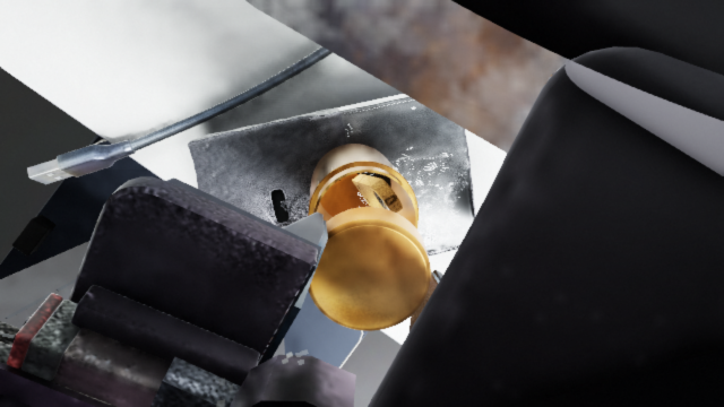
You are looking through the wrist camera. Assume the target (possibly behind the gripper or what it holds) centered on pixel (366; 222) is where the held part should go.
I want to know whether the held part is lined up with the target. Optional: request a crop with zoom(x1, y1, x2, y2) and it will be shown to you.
zoom(210, 90, 500, 380)
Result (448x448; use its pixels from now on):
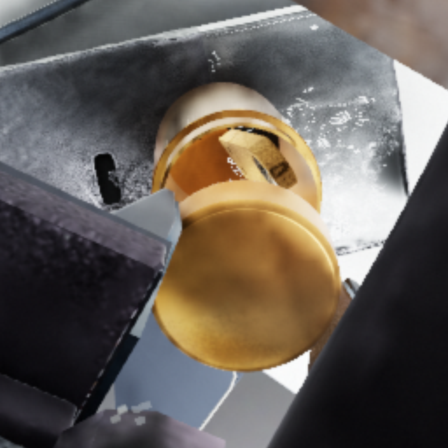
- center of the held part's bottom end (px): (243, 264)
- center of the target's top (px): (240, 203)
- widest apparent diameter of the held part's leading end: 183 px
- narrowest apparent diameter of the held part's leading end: 163 px
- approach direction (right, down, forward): [-0.07, -0.20, 0.98]
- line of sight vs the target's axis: 14°
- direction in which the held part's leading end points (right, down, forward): [0.00, -0.36, 0.93]
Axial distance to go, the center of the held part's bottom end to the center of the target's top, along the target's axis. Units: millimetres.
Unclear from nearly end-on: about 0 to 13 mm. A look from the side would help.
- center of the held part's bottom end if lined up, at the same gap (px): (243, 211)
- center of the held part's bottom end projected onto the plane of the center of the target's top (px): (241, 255)
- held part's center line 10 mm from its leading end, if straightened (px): (248, 282)
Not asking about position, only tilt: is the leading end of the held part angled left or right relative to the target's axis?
right
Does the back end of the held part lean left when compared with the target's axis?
yes
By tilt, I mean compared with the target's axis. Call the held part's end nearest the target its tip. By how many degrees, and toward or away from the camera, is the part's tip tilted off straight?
8 degrees, toward the camera.
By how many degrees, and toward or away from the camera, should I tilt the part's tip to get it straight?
8 degrees, away from the camera.
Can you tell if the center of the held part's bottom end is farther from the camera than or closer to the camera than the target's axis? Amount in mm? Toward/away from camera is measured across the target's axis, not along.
10 mm farther
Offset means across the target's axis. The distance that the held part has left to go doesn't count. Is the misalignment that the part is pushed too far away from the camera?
Yes
